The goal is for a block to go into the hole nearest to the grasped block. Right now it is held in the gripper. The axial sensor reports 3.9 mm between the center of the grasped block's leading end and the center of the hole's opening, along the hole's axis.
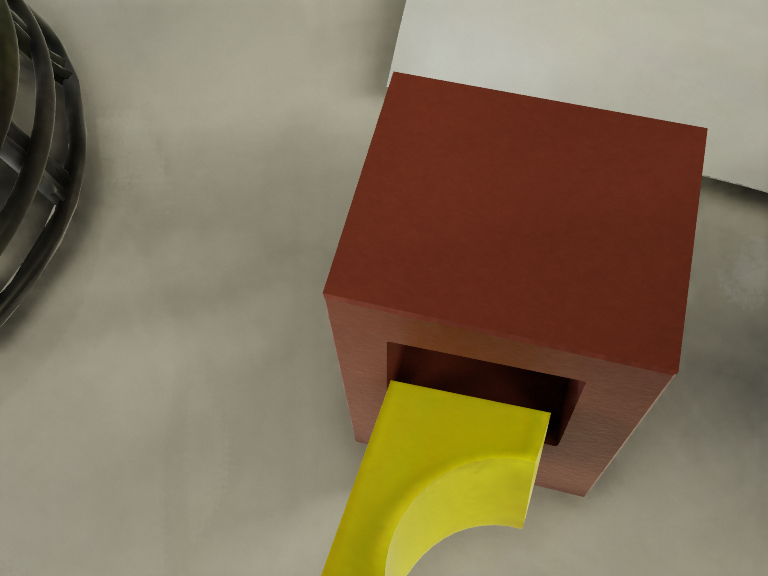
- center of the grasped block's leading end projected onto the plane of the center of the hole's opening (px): [469, 411]

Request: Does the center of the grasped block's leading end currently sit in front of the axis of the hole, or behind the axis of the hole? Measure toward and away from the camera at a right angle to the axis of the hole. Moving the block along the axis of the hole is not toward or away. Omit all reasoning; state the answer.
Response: behind

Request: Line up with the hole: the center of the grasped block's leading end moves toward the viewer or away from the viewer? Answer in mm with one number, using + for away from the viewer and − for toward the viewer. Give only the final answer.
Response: -10
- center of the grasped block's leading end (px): [465, 430]

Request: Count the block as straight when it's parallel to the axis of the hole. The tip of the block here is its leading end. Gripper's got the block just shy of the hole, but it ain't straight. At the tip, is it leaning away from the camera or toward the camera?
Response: Away

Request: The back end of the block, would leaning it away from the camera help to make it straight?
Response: Yes

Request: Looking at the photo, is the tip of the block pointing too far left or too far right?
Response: It's pointing too far right.

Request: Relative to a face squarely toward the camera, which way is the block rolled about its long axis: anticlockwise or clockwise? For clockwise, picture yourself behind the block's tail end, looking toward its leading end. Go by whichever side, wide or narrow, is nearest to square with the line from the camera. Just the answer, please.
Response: anticlockwise
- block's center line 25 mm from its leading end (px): [429, 551]
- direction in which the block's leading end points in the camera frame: [0.30, -0.78, 0.55]
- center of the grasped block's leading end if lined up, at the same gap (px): [472, 415]

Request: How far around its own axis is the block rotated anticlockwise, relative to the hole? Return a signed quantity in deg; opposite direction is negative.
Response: 2

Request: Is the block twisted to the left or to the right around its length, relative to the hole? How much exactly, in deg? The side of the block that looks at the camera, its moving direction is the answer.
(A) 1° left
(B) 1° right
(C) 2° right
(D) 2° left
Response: D
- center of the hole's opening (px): [476, 396]
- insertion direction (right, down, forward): [0.25, -0.87, 0.42]
